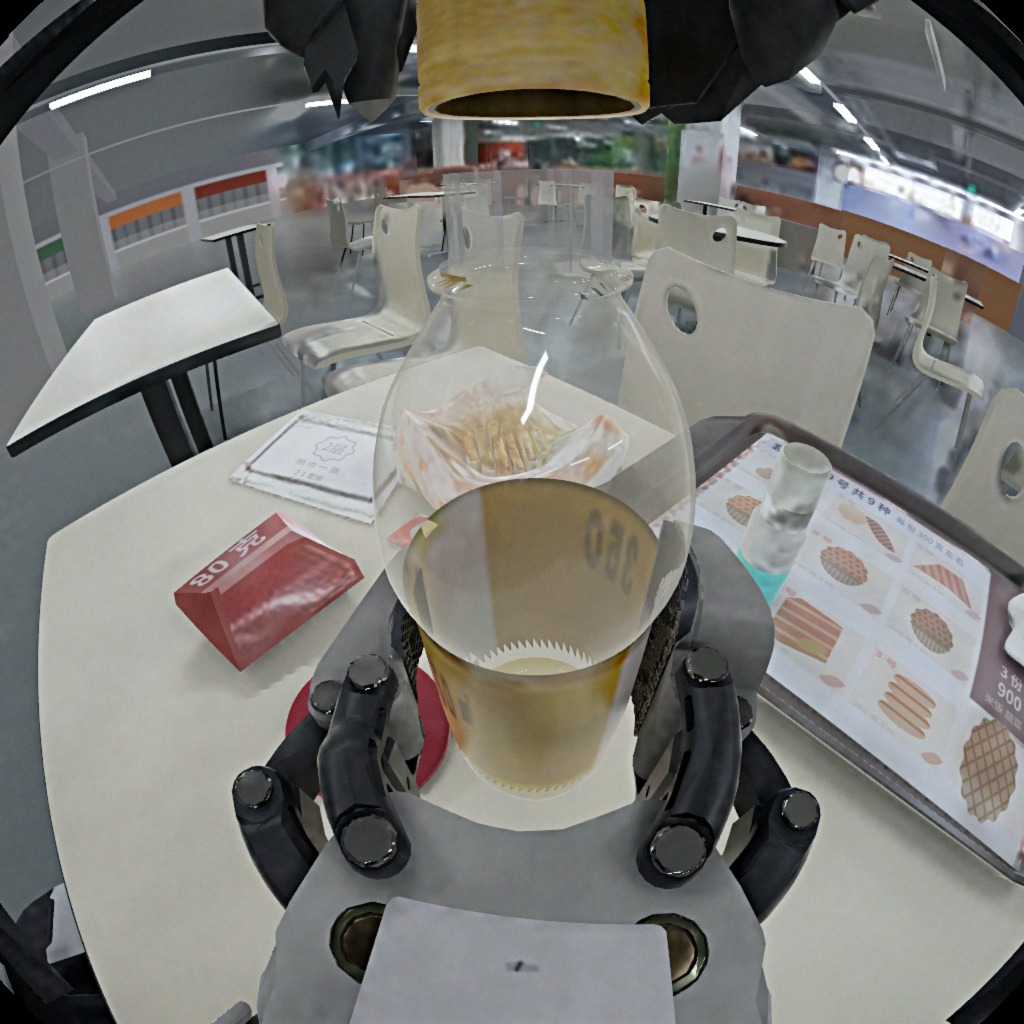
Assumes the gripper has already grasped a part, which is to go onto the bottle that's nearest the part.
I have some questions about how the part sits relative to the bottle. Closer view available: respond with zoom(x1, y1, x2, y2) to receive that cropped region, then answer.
zoom(350, 0, 740, 390)
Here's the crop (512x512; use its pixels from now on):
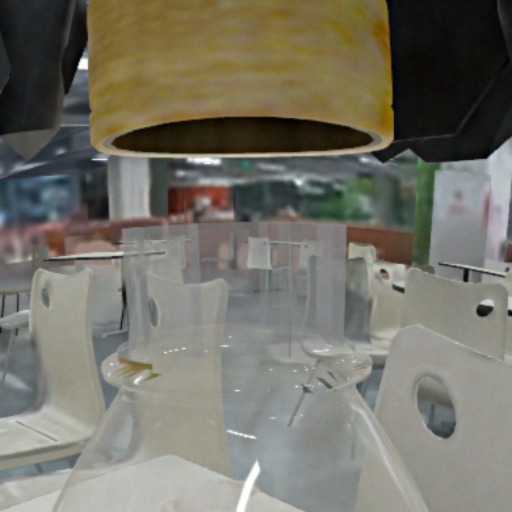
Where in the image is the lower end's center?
(242, 141)
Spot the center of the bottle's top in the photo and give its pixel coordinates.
(232, 221)
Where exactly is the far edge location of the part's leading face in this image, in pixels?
(241, 157)
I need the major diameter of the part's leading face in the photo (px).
301
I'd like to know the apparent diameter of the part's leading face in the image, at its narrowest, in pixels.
42
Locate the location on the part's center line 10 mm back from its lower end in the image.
(239, 53)
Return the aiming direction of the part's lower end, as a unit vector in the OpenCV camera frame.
[0.04, 0.77, 0.64]
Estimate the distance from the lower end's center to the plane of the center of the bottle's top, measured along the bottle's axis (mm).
8.8
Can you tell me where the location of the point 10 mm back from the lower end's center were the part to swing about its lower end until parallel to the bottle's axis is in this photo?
(240, 52)
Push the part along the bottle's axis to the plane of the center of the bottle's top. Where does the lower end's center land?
(243, 221)
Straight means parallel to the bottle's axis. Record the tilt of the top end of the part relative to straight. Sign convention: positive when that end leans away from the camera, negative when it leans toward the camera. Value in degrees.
1.6°
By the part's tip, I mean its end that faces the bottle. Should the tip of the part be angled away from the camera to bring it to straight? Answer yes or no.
yes
